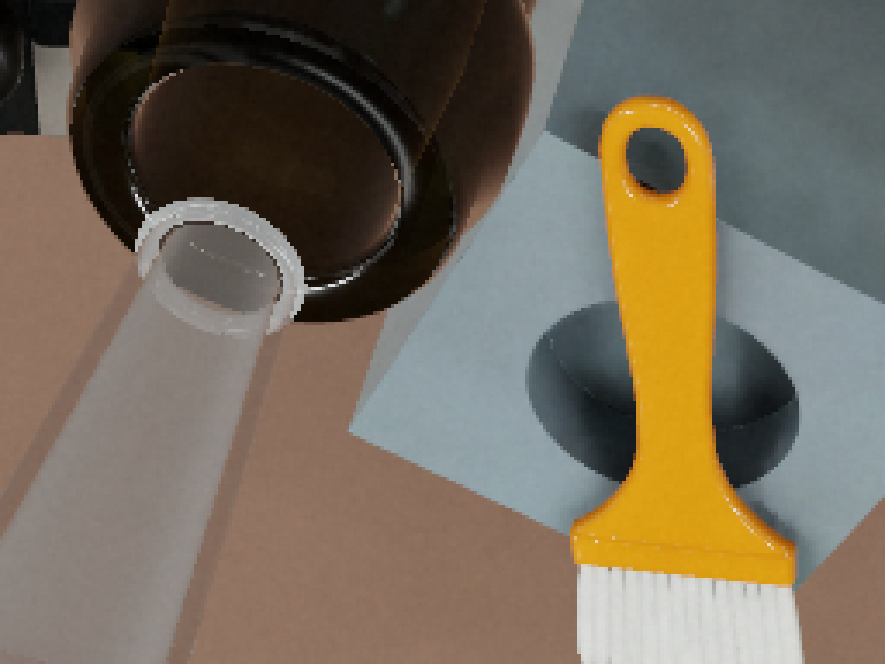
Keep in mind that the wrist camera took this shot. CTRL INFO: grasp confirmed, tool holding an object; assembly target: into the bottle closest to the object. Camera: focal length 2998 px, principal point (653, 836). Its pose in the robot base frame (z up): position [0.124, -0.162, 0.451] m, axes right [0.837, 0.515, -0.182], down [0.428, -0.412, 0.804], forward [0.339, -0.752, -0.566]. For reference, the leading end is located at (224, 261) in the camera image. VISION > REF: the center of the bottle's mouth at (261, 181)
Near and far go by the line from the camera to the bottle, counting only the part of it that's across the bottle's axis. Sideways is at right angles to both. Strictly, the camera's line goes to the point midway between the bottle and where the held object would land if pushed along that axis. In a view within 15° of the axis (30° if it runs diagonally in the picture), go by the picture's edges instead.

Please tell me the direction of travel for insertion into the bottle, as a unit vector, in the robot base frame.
[0.00, 0.00, -1.00]
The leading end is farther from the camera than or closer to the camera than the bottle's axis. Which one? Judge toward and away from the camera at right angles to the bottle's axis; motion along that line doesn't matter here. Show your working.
Leading end at (224, 261), bottle at (261, 181)
Gap along the axis ≈ 5.5 mm
Pushed straight in, it lands at (244, 207)
Its miss has a component of 30.4 px farther from the camera
Scale that way ≈ 9.83 px/mm
Offset = 30.4 / 9.83 = 3.1 mm
=> farther
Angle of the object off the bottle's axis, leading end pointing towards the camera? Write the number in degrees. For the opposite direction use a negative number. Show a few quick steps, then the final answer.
If it were straight, the object would be seen about 48° from end-on
It's seen about 47° from end-on
Its tail end leans 48 - 47 = 1° closer to the camera, so its leading end points farther from the camera
=> -1
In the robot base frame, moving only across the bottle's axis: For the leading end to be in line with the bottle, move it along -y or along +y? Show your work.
Move right ≈ 0.4 mm, along [0.98, 0.18, 0.00]
Move farther from the camera ≈ -3.1 mm, along [0.18, -0.98, 0.00]
y: 0.4 × 0.18 + -3.1 × -0.98 = 3.1 mm
=> +y
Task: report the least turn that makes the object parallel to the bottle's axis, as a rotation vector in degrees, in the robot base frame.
[1, 2, 0]
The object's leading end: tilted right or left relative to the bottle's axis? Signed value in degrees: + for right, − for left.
+2
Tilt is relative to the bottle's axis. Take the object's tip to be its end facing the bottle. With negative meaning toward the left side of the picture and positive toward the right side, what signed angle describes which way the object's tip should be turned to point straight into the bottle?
-2°
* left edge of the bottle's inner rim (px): (125, 125)
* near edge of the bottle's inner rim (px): (297, 84)
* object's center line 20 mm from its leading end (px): (138, 463)
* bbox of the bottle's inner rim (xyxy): [123, 69, 398, 285]
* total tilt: 2 degrees
